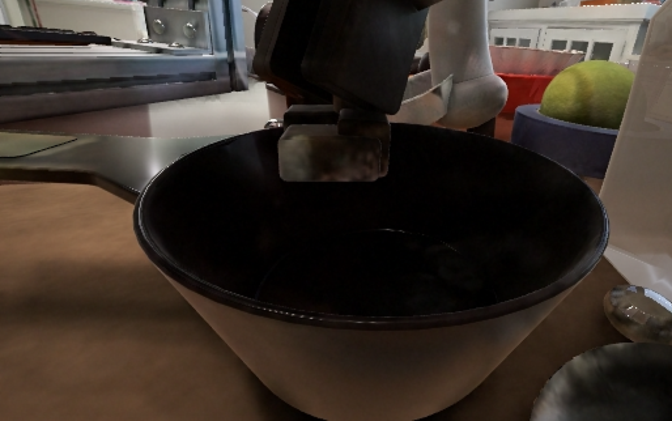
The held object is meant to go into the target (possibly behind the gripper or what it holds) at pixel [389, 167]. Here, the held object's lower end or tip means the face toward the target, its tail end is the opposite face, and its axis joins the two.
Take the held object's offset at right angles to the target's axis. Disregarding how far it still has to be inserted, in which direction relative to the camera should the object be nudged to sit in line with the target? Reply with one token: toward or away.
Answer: toward
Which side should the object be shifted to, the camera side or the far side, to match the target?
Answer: The camera side, 9 mm.
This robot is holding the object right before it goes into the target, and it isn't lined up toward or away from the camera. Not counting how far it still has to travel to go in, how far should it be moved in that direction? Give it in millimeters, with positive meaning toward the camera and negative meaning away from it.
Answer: +9 mm
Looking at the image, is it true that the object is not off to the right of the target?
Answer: Yes
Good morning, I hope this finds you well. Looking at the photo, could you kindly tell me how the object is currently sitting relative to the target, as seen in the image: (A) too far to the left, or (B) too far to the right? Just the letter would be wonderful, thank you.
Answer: A
